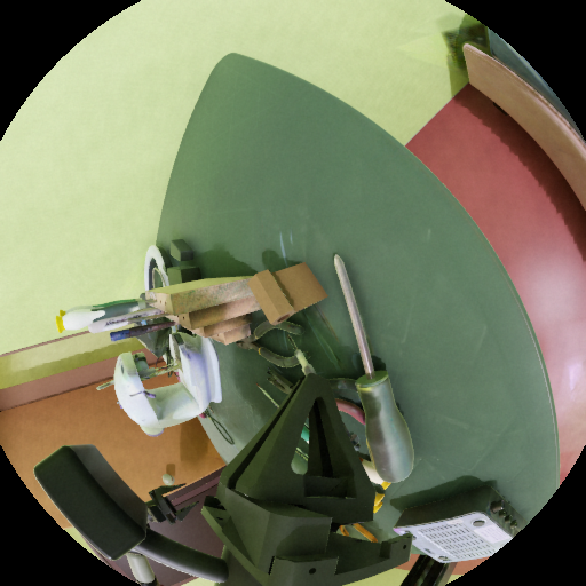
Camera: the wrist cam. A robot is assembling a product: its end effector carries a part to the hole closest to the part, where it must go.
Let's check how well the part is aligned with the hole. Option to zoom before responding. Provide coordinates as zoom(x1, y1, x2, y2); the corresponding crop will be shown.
zoom(230, 300, 350, 420)
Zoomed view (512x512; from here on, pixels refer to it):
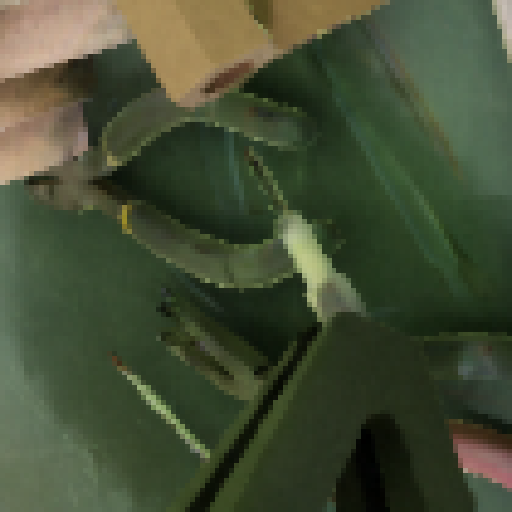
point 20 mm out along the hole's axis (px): [300, 195]
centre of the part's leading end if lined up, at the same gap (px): [261, 133]
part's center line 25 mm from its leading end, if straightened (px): [335, 293]
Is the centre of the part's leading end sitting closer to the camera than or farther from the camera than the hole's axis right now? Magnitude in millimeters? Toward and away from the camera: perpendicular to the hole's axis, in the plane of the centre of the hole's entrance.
Can't tell exactly from this view: somewhere between 1.0 mm closer and 13.0 mm farther. I'd look again from closer, or from another side.
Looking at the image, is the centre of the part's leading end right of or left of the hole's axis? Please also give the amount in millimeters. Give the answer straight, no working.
left, 3.0 mm
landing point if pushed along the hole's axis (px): [213, 93]
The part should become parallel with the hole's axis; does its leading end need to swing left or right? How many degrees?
left, 2 degrees
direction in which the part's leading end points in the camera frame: [-0.49, -0.82, 0.29]
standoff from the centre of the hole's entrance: 9.5 mm
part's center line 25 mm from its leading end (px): [331, 295]
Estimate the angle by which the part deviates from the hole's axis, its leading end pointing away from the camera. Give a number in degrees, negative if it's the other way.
0
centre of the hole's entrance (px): [228, 77]
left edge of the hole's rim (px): [200, 94]
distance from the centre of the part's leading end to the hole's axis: 5.2 mm
